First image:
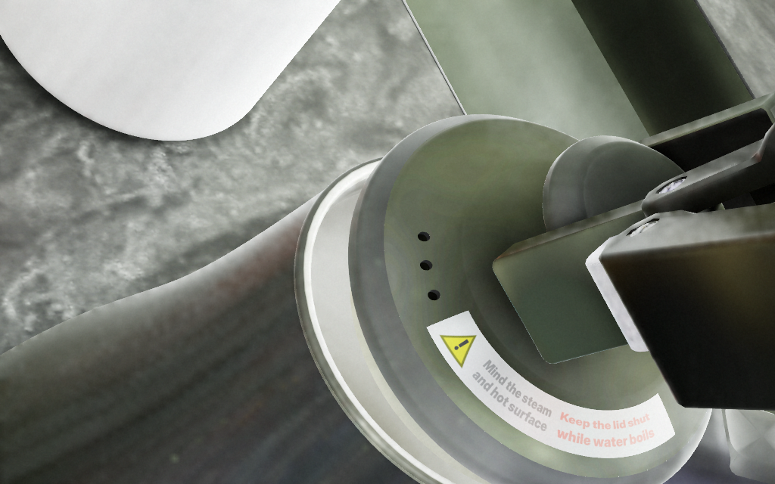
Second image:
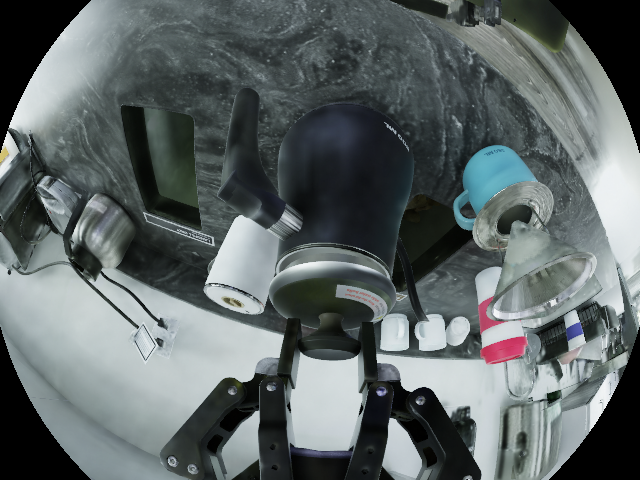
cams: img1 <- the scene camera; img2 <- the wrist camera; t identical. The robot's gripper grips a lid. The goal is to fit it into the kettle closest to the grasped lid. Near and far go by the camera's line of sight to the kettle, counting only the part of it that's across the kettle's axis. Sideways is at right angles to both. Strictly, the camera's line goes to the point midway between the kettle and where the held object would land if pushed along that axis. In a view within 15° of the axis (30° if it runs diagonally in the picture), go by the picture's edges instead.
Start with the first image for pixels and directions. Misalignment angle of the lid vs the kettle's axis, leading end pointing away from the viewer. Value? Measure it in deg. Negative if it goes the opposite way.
4.1
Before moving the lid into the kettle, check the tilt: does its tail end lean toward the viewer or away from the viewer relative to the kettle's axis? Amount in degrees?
toward, 4.1 degrees
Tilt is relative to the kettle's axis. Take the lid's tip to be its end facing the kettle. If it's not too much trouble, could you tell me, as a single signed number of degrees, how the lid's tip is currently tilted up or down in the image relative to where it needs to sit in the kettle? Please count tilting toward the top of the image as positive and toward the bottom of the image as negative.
+2.8°
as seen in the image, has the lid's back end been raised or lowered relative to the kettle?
it's been lowered.
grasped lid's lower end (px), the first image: (504, 331)
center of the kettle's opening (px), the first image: (482, 326)
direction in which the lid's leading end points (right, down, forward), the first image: [-0.50, 0.45, 0.74]
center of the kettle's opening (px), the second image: (332, 282)
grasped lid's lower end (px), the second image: (333, 285)
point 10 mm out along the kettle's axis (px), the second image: (330, 295)
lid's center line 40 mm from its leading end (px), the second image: (329, 343)
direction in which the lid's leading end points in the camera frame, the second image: [0.07, -0.74, 0.67]
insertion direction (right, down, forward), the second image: [0.14, -0.77, 0.62]
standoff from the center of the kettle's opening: 4.1 mm
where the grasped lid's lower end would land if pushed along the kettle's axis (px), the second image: (333, 279)
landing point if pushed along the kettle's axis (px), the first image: (492, 342)
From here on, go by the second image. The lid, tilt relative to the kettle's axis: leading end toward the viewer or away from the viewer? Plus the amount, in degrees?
away, 3.0 degrees
